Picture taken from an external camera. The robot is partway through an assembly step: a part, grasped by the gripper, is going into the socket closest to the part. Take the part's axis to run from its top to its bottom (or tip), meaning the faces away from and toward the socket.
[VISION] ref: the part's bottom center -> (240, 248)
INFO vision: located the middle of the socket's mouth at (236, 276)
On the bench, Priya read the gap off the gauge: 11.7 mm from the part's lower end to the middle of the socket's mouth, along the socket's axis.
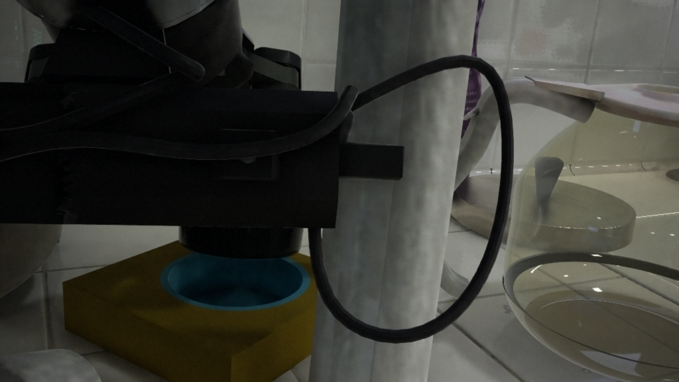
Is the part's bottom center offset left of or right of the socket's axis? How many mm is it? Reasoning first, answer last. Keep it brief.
Bottom at (240, 248), socket at (236, 276)
Gap along the axis ≈ 11.7 mm
Pushed straight in, it lands at (239, 266)
Its miss has a component of 3.1 px right
Scale that way ≈ 1.75 px/mm
Offset = 3.1 / 1.75 = 1.8 mm
Answer: 1.8 mm right

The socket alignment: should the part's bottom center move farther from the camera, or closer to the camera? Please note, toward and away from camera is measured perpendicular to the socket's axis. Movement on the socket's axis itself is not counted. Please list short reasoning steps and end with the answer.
Bottom at (240, 248), socket at (236, 276)
Gap along the axis ≈ 11.7 mm
Pushed straight in, it lands at (239, 266)
Its miss has a component of 9.6 px farther from the camera
Scale that way ≈ 0.72 px/mm
Offset = 9.6 / 0.72 = 13.3 mm
Answer: closer

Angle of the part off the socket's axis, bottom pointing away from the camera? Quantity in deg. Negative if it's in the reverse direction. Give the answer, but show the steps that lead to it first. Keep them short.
Bottom at (240, 248)
10 mm back along its center line: (241, 231)
If it were straight, that would be at (240, 232)
The difference has a component of 1.2 px farther from the camera
At about 0.62 px/mm, that's 1.2 / 0.62 = 1.9 mm
Its top leans asin(1.9 / 10) = 11° that way, so its bottom points closer to the camera
Answer: -11
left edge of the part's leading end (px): (180, 244)
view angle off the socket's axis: 65°
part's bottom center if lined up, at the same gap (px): (236, 257)
